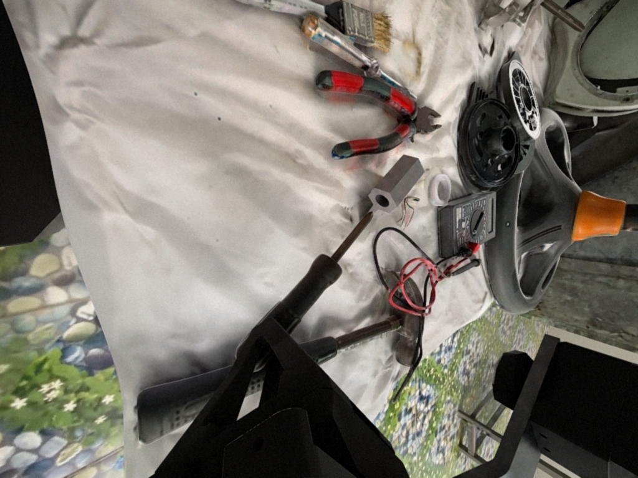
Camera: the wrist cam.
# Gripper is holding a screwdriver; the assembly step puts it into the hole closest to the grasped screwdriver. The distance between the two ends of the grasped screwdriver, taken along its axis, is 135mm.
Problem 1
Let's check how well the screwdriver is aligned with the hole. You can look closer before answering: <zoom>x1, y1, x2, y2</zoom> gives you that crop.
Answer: <zoom>330, 170, 430, 270</zoom>
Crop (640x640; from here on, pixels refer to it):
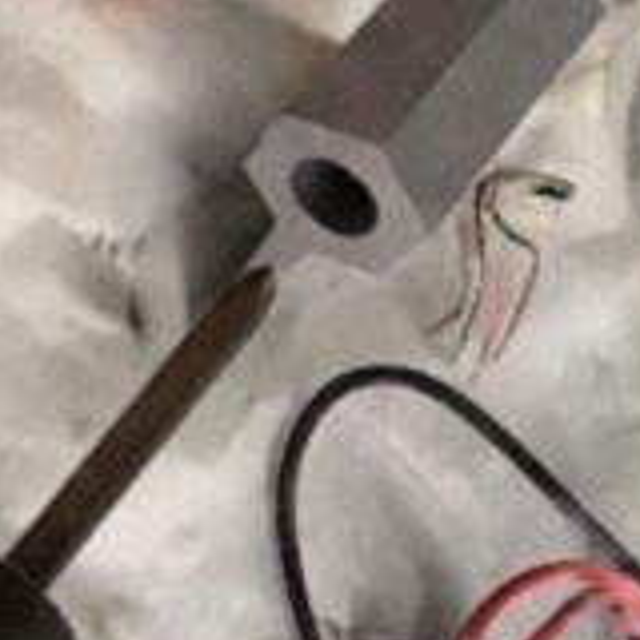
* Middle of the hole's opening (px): [333, 197]
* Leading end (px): [273, 267]
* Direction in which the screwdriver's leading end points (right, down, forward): [0.64, -0.71, 0.30]
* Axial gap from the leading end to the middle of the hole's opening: 16 mm
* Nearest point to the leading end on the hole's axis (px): [262, 282]
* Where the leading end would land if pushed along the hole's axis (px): [345, 182]
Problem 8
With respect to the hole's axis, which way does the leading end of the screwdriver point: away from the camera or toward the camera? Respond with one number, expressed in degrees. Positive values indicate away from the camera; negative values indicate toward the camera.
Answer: -4
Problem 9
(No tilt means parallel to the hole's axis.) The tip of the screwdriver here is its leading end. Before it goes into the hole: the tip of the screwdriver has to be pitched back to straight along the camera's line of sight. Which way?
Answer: Away from the lens
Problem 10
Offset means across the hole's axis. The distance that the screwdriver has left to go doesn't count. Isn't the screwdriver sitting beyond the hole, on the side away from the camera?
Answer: No
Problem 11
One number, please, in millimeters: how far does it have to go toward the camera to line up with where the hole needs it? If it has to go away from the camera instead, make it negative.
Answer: -4 mm
